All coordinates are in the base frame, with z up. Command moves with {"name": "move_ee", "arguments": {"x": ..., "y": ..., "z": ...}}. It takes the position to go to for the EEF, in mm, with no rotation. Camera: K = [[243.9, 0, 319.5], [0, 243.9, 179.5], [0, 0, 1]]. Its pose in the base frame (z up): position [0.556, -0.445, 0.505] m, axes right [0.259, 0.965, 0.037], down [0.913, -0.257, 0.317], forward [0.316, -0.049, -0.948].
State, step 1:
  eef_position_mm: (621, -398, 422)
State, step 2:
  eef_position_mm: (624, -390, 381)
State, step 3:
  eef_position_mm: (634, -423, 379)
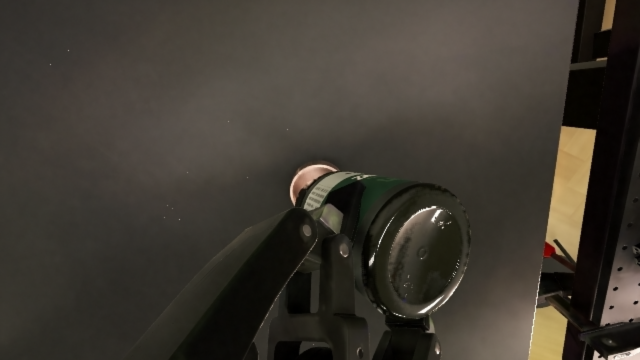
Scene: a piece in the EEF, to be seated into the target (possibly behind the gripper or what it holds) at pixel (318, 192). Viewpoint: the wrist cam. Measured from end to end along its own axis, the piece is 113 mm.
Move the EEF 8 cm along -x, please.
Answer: {"name": "move_ee", "arguments": {"x": 554, "y": -423, "z": 379}}
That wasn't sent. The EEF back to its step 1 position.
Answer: {"name": "move_ee", "arguments": {"x": 621, "y": -398, "z": 422}}
